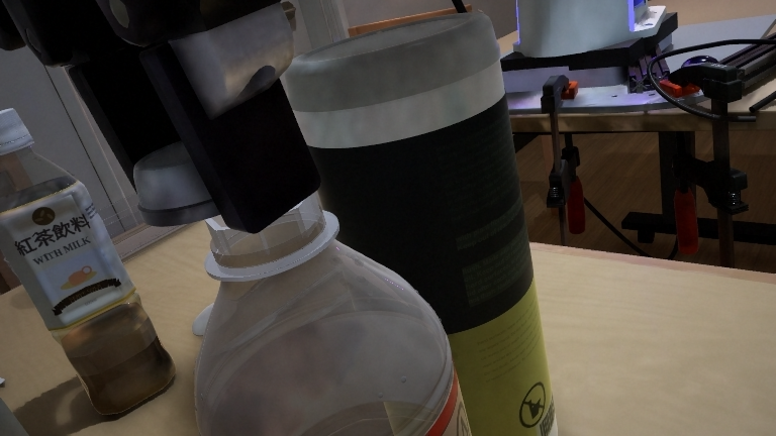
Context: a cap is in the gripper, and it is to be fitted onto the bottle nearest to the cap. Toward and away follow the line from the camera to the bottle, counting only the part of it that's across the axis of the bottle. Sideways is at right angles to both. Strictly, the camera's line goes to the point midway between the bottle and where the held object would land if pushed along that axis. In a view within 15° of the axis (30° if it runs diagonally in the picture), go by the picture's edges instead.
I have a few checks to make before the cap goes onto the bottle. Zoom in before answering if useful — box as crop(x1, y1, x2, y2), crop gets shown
crop(50, 30, 390, 370)
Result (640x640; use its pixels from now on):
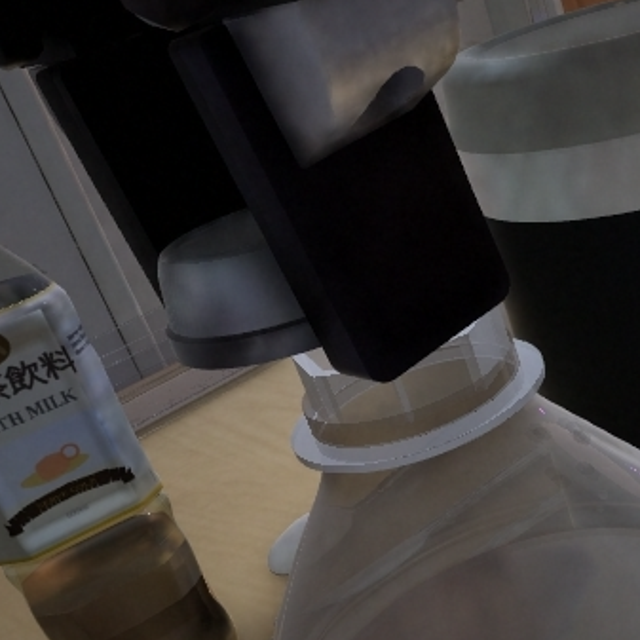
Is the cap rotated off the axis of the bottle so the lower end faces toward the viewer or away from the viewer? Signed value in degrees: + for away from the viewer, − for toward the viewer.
0
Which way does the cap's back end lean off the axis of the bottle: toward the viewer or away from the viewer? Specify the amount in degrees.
0 degrees
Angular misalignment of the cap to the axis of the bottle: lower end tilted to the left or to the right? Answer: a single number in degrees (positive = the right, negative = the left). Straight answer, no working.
-1
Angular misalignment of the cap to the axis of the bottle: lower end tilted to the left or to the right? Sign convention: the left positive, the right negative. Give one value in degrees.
+1
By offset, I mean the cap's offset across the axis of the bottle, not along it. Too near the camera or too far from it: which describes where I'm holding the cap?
Too far from it.
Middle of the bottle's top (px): [394, 326]
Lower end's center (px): [306, 312]
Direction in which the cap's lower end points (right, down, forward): [0.22, 0.89, 0.39]
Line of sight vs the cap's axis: 74 degrees
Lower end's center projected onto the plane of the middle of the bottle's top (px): [318, 342]
